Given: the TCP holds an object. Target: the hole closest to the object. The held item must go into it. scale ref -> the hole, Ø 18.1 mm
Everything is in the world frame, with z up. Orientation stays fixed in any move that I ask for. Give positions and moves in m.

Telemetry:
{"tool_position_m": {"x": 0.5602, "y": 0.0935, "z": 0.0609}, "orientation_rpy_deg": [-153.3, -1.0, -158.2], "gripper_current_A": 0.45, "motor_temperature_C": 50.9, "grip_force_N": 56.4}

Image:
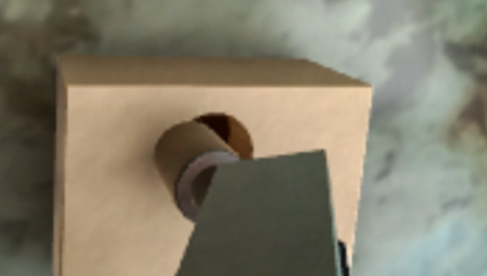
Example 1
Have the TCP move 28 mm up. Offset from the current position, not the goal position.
{"x": 0.0000, "y": 0.0000, "z": 0.0280}

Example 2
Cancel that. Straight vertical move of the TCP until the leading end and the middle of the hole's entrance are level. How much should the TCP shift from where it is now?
{"x": 0.0000, "y": 0.0000, "z": -0.0003}
